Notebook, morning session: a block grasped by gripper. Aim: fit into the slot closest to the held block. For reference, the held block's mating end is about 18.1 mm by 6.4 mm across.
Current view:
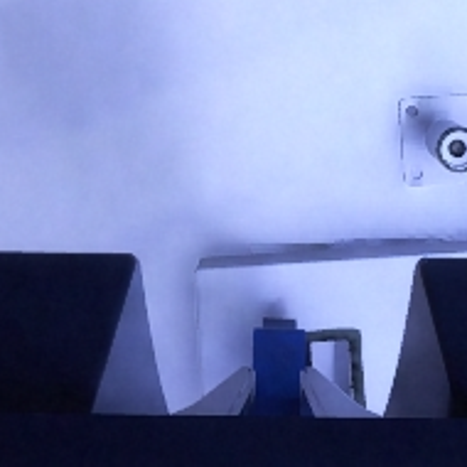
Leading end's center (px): [277, 367]
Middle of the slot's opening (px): [333, 392]
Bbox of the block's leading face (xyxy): [258, 317, 296, 417]
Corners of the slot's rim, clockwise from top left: [310, 341], [349, 339], [356, 444], [316, 446]
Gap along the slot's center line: 0.7 mm
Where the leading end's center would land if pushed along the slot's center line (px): [277, 366]
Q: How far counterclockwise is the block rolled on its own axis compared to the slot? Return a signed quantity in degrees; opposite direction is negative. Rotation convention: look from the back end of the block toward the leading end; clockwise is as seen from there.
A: -6
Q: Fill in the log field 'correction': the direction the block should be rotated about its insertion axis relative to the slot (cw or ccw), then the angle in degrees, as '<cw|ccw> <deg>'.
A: ccw 6
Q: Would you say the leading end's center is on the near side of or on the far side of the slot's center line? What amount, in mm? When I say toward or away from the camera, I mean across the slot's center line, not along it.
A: Near side, 5.3 mm
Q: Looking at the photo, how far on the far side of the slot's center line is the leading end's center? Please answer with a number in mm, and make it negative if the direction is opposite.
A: -5.3
